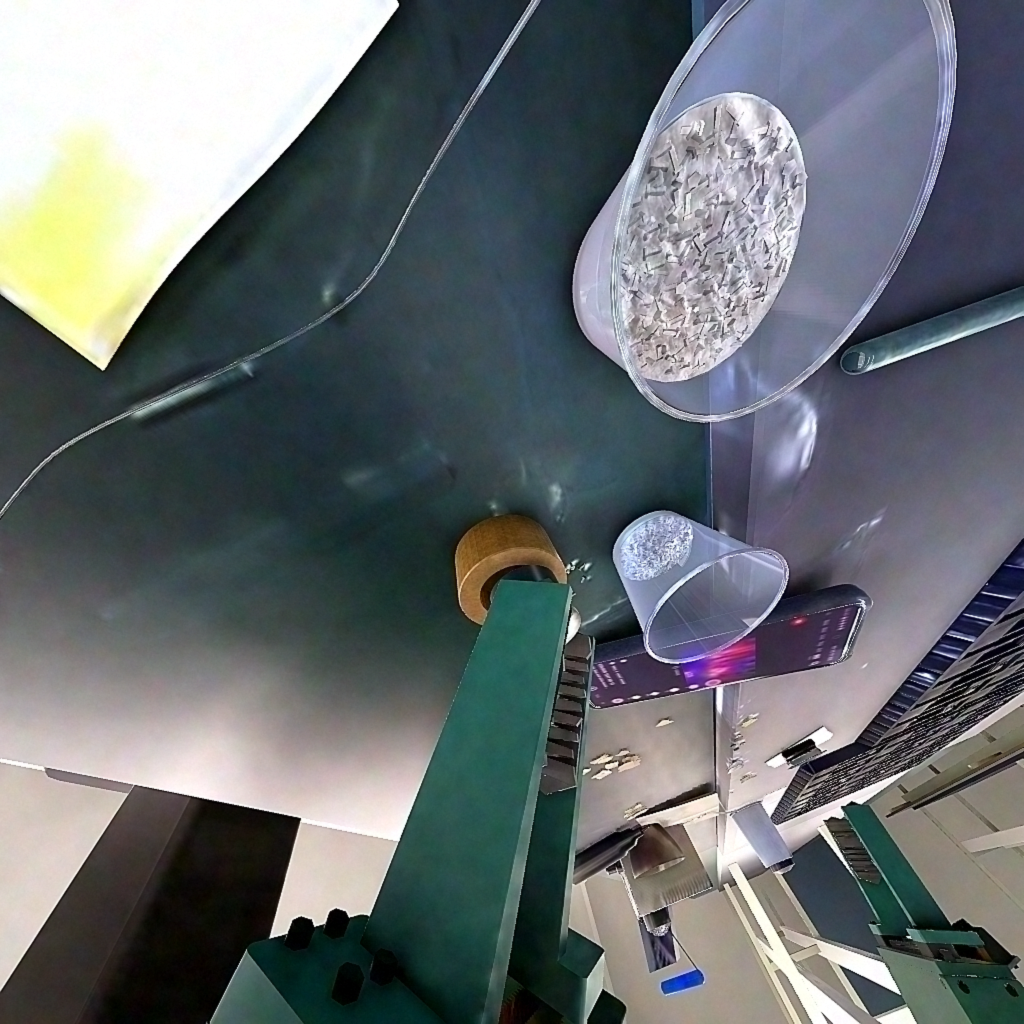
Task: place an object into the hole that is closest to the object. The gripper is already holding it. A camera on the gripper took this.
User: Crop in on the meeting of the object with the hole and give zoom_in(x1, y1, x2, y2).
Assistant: zoom_in(440, 500, 610, 670)
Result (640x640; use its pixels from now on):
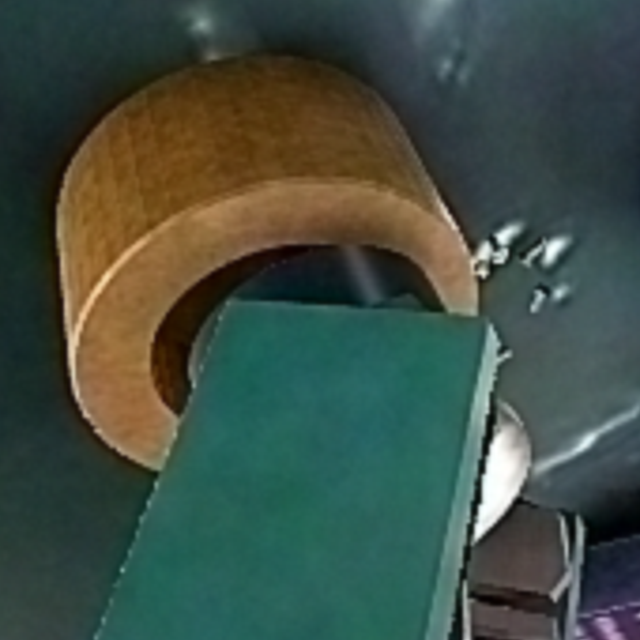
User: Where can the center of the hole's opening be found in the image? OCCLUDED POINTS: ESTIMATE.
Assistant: [282, 345]
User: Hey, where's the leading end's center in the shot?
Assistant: [312, 333]
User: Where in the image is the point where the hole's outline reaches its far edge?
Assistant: [309, 427]
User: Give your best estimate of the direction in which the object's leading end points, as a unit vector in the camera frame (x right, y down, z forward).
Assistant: [-0.29, -0.57, 0.77]
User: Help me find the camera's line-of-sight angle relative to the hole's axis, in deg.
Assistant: 48
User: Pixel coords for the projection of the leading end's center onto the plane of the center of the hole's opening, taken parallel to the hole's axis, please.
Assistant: [307, 318]
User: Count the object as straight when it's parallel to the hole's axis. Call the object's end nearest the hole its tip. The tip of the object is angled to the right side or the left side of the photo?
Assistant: It is angled to the left side.
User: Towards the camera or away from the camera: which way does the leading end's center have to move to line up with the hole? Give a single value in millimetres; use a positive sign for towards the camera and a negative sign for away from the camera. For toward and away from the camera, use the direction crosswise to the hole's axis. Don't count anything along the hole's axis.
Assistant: -3
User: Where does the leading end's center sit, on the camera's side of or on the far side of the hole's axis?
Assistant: Camera's side
